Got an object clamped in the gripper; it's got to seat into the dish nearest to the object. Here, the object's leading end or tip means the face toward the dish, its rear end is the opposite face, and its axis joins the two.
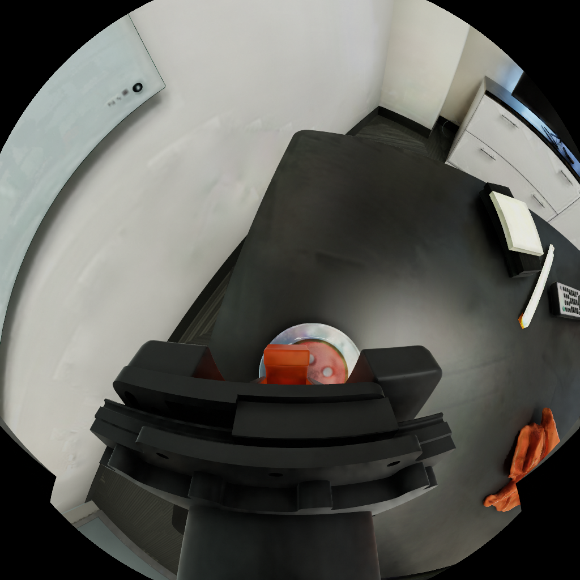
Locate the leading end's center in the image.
(286, 381)
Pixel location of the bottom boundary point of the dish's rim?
(311, 424)
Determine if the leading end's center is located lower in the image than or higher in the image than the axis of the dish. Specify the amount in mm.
Lower, 3.9 mm
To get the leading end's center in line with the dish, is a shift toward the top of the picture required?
Yes
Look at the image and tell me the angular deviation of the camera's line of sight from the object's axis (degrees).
17°
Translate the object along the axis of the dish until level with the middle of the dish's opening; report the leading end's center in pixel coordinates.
(287, 380)
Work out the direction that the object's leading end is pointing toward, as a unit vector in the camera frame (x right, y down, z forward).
[-0.01, 0.12, 0.99]
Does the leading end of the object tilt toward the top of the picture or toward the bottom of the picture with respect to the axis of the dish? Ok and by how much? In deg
Up, 9°
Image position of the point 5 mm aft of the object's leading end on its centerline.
(286, 383)
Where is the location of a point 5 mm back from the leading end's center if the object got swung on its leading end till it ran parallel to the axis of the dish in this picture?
(285, 382)
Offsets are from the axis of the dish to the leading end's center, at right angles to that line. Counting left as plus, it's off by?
19.5 mm
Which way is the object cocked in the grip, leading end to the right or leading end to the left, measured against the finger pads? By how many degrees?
Can't tell exactly from this view: somewhere between 20° left and 10° right. I'd look again from closer, or from another side.
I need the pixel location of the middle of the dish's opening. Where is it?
(311, 376)
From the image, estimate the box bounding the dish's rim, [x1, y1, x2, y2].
[261, 325, 362, 423]
